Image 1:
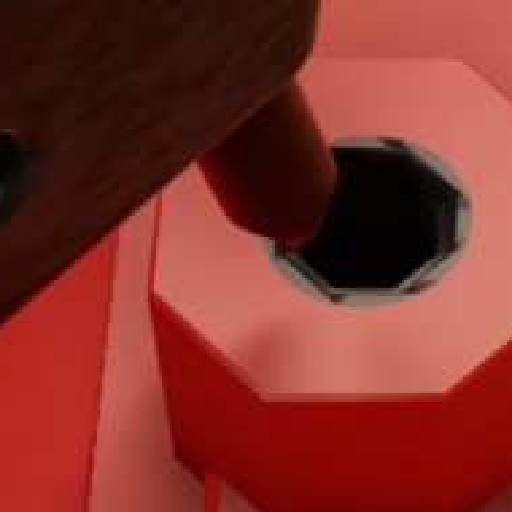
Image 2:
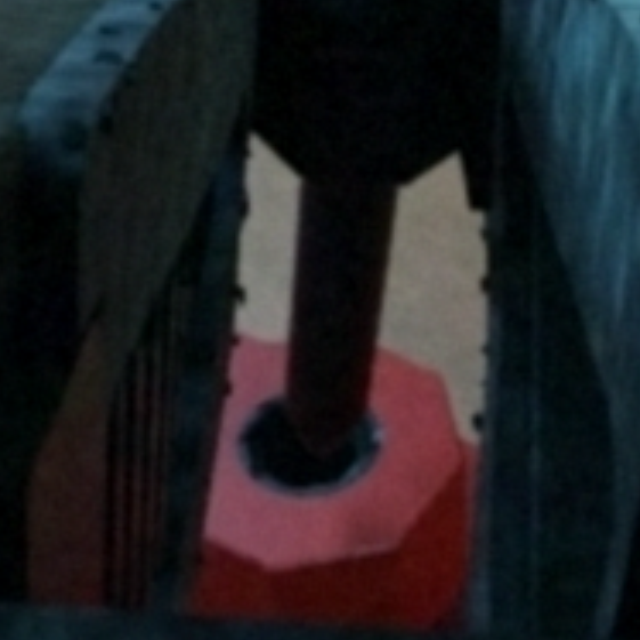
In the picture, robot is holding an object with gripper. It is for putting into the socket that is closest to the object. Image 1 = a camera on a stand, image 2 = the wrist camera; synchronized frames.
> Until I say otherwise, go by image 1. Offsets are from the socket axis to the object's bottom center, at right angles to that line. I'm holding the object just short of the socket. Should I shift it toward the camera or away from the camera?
I should shift it away from the camera.
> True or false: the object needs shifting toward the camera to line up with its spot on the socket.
False
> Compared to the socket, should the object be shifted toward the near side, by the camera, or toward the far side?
Toward the far side, 3.3 mm.
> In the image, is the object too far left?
Yes
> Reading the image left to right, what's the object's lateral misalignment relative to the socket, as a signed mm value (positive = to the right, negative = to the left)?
-3.5 mm
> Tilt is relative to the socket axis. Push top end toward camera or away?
away
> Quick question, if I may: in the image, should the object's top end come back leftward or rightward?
It should come back 8° rightward.
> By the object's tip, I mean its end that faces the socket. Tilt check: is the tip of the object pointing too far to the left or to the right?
right
